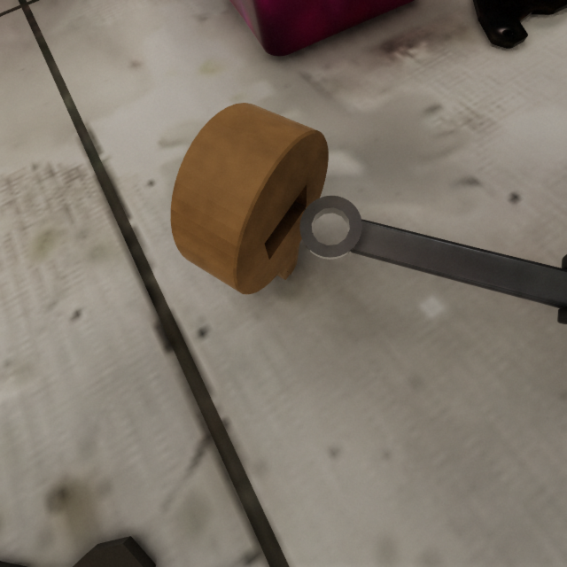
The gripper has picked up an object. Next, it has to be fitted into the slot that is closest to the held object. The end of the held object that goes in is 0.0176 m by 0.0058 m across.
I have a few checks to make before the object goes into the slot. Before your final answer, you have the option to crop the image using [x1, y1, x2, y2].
[217, 80, 567, 430]
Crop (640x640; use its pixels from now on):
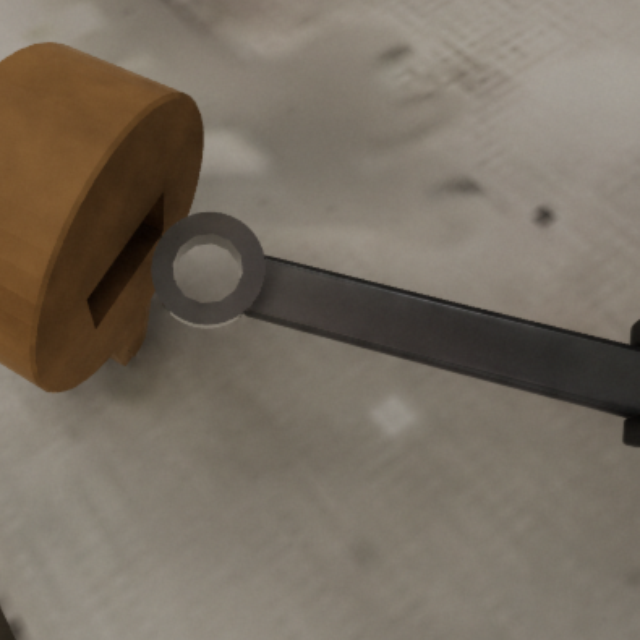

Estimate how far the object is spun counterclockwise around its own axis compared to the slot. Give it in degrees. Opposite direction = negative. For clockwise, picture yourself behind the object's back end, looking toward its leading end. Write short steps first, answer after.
Across its leading end, its midline runs from (147, 287) to (163, 230)
Matched to the slot, that would run from (146, 284) to (163, 234)
So it's rolled about 19° counterclockwise
So: +19

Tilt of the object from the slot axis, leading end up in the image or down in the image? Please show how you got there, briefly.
Leading end at (155, 259)
50 mm back along its center line: (478, 338)
If it were straight, that would be at (458, 412)
The difference has a component of 80.3 px up in the image
At about 7.31 px/mm, that's 80.3 / 7.31 = 11.0 mm
Its back end leans asin(11.0 / 50) = 13° that way, so its leading end points down in the image
So: down

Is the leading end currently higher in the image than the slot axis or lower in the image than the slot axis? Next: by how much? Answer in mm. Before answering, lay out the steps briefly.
Leading end at (155, 259), slot at (128, 262)
Gap along the axis ≈ 4.1 mm
Pushed straight in, it lands at (134, 248)
Its miss has a component of 14.7 px up in the image
Scale that way ≈ 6.1 px/mm
Offset = 14.7 / 6.1 = 2.4 mm
So: higher, 2.4 mm

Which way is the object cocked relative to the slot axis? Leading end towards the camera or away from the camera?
towards

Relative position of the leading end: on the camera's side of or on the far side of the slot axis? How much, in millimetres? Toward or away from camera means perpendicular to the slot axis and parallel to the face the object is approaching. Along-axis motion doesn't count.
camera's side, 0.6 mm

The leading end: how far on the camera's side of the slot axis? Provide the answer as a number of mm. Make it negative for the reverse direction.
+0.6
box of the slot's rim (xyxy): [86, 190, 164, 329]
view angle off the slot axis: 71°
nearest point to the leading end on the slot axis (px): (149, 272)
